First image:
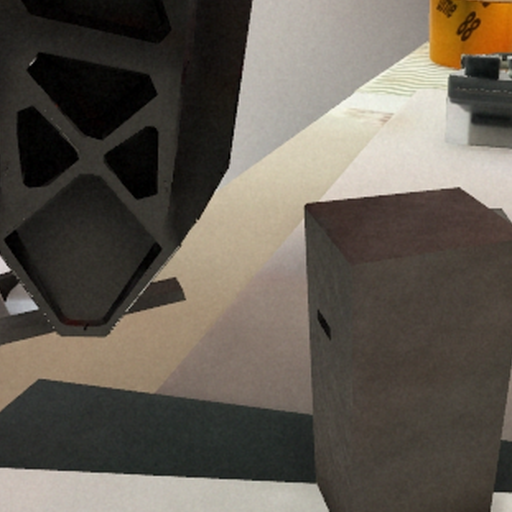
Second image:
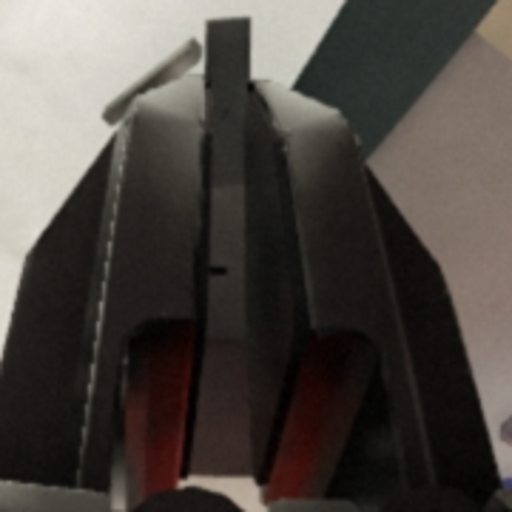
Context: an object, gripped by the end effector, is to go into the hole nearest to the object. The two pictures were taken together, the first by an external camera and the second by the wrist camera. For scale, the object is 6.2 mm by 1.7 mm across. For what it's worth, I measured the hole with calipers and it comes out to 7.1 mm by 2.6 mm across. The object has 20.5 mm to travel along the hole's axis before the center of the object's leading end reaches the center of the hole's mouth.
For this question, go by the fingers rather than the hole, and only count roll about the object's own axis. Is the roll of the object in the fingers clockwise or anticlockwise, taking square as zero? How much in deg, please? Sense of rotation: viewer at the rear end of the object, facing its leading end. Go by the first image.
6° anticlockwise

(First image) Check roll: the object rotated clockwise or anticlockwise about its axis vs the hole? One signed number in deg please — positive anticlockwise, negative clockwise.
7

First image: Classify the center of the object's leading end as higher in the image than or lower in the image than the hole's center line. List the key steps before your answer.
Leading end at (181, 287), hole at (323, 323)
Gap along the axis ≈ 20.5 mm
Pushed straight in, it lands at (317, 267)
Its miss has a component of 56.8 px toward the top of the picture
Scale that way ≈ 6.01 px/mm
Offset = 56.8 / 6.01 = 9.5 mm
Final answer: higher

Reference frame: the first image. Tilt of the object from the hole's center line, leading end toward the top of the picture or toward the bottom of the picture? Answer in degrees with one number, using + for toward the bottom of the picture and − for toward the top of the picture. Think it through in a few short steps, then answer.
Leading end at (181, 287)
20 mm back along its center line: (24, 326)
If it were straight, that would be at (20, 312)
The difference has a component of 13.7 px toward the bottom of the picture
At about 7.42 px/mm, that's 13.7 / 7.42 = 1.8 mm
Its rear end leans asin(1.8 / 20) = 5° that way, so its leading end points toward the top of the picture
Final answer: -5

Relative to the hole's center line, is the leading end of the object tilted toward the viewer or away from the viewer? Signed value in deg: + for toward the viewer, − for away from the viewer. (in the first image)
1

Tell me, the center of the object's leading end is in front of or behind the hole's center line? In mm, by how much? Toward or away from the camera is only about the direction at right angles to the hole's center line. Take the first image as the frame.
2.5 mm in front

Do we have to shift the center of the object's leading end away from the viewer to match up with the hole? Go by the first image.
yes
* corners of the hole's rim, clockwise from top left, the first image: (317, 306), (330, 327), (330, 341), (317, 319)
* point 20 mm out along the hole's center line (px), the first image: (195, 348)
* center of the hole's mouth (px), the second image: (204, 270)
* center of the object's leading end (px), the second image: (225, 185)
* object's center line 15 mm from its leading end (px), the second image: (226, 80)
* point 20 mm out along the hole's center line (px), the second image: (207, 158)
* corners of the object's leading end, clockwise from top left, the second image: (203, 184), (246, 181), (248, 186), (204, 188)
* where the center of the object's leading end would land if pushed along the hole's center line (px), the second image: (221, 304)

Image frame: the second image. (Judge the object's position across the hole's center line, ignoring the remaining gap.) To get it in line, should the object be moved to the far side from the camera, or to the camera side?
To the far side from the camera, 9.4 mm.

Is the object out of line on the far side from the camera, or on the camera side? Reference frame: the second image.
On the camera side, 9.4 mm.

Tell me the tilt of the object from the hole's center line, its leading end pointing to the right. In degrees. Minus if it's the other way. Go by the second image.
1
